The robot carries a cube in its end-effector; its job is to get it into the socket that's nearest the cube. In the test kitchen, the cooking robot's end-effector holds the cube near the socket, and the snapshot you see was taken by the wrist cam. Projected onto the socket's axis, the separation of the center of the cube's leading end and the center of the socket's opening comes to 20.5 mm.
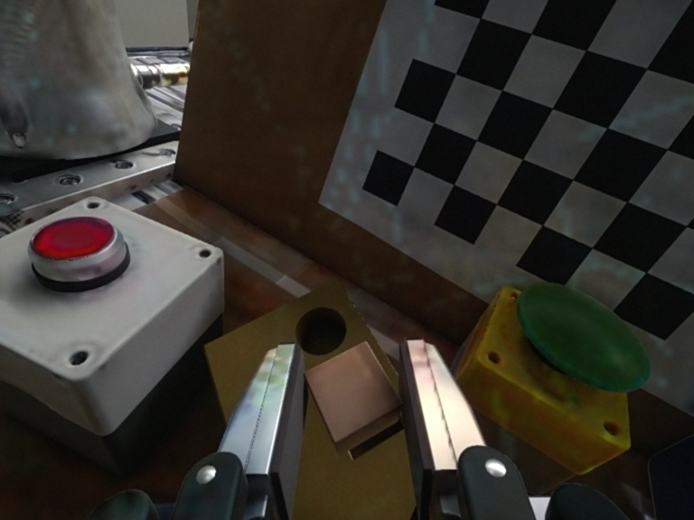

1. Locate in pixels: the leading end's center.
(353, 407)
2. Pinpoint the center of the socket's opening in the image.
(364, 413)
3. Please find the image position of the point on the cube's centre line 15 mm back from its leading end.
(352, 393)
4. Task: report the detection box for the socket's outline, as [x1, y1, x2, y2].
[324, 372, 407, 460]
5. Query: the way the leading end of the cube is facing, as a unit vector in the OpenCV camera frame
[0.04, 0.59, 0.81]
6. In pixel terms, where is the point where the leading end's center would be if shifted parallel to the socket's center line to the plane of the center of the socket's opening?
(359, 421)
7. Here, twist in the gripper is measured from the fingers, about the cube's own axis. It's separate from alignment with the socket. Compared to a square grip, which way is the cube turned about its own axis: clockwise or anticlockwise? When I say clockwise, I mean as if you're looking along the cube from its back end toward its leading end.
anticlockwise
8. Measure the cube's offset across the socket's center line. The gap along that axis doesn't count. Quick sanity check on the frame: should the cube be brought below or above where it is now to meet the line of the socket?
Above
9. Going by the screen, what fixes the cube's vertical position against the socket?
Bring it higher
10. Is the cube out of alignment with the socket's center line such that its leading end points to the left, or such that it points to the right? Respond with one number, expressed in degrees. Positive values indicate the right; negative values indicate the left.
-4
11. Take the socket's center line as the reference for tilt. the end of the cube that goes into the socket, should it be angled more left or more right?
right
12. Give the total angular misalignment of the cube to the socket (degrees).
4°
